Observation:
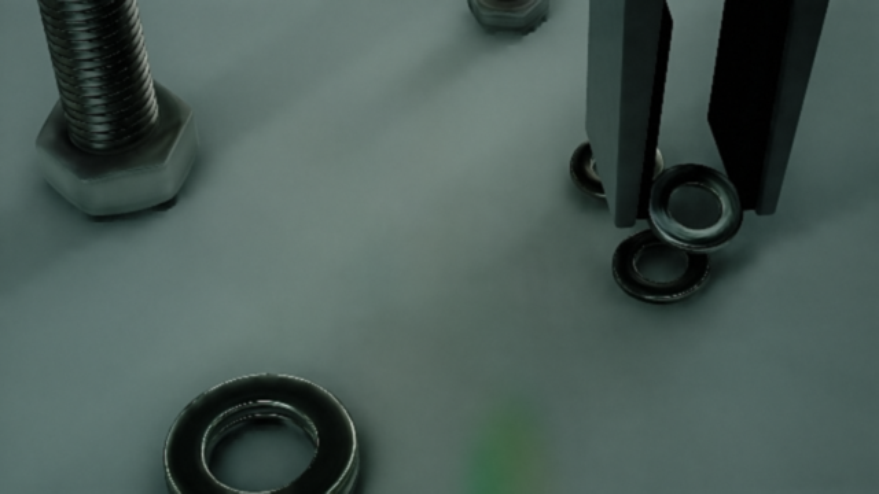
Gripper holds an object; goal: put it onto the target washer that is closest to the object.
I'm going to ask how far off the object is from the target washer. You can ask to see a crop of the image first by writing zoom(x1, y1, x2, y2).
zoom(590, 130, 850, 390)
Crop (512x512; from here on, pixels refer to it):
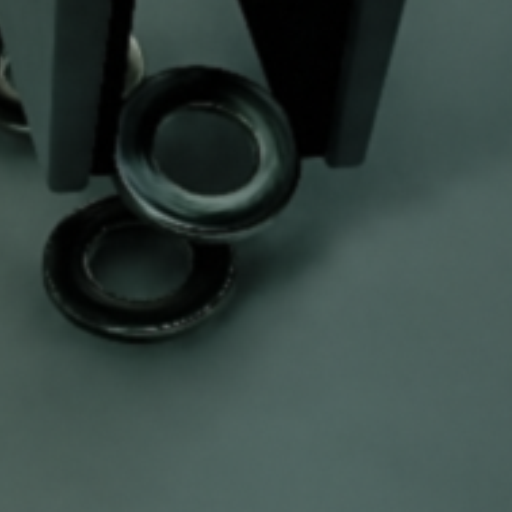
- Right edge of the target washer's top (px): [238, 262]
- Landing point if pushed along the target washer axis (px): [200, 221]
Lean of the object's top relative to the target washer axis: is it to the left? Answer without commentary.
No
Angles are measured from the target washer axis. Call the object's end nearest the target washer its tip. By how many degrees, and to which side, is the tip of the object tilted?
9° to the left
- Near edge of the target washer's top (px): [137, 332]
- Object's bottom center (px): [202, 158]
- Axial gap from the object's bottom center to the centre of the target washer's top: 9.2 mm
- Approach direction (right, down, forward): [0.05, 0.68, 0.73]
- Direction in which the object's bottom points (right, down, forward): [-0.08, 0.47, 0.88]
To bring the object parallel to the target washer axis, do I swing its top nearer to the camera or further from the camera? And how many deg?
14° further
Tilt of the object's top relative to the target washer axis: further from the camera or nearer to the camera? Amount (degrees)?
14° nearer
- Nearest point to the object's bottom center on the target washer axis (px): [140, 197]
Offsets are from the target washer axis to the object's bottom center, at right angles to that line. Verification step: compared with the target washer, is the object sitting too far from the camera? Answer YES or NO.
YES
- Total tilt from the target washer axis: 17°
